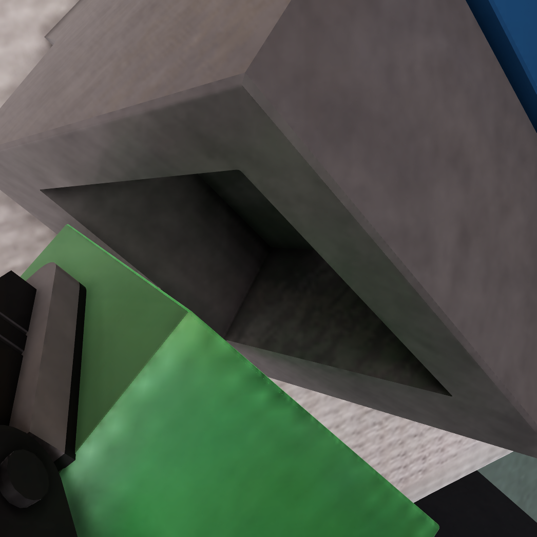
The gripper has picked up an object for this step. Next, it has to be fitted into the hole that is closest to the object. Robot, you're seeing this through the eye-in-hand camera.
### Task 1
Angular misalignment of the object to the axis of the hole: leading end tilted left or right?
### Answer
Right

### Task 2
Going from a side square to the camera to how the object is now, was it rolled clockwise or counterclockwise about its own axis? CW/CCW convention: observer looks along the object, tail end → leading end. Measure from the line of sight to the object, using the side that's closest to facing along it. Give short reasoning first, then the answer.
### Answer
Across its leading end, its midline runs from [110, 253] to [321, 433]
Square to the camera, that would run from [104, 252] to [365, 466]
So it's rolled about 36° clockwise
Answer: Clockwise

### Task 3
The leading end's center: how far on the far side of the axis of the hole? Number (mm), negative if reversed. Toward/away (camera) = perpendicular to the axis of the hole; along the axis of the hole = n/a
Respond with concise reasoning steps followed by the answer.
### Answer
Leading end at [228, 354], hole at [228, 284]
Gap along the axis ≈ 11.8 mm
Pushed straight in, it lands at [256, 300]
Its miss has a component of 1.0 px farther from the camera
Scale that way ≈ 1.51 px/mm
Offset = 1.0 / 1.51 = 0.7 mm
Answer: 0.7

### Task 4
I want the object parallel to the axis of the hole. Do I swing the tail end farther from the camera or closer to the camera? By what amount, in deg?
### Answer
Closer, 10°

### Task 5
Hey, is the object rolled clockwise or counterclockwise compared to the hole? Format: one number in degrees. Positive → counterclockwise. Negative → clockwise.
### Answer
3

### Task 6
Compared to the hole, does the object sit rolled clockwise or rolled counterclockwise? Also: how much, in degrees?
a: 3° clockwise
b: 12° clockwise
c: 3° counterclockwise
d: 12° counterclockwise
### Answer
c
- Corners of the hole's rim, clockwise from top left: [39, 189], [239, 169], [453, 397], [222, 339]
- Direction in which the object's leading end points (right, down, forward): [0.63, -0.76, 0.19]
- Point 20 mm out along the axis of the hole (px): [178, 376]
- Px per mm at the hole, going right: 5.1
